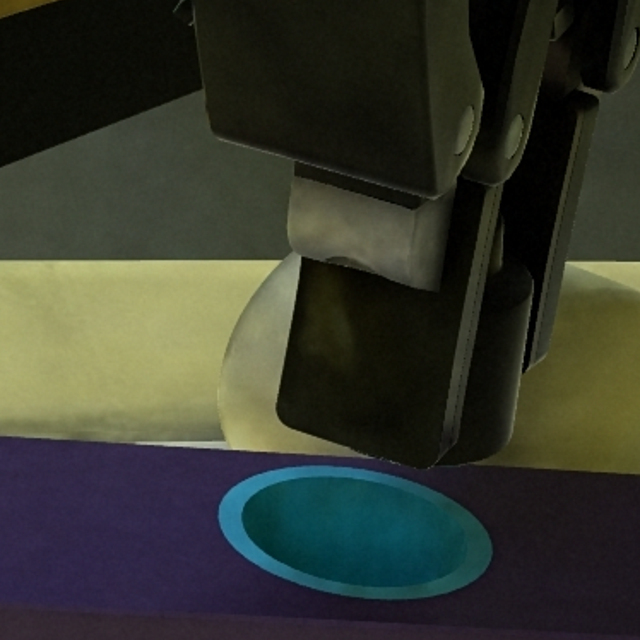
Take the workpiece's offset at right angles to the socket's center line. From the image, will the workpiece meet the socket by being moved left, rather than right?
Yes
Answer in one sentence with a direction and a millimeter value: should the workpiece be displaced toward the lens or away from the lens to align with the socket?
It should be displaced 1 mm away from the lens.
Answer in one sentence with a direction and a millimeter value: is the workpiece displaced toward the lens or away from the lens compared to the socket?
It is displaced 1 mm toward the lens.
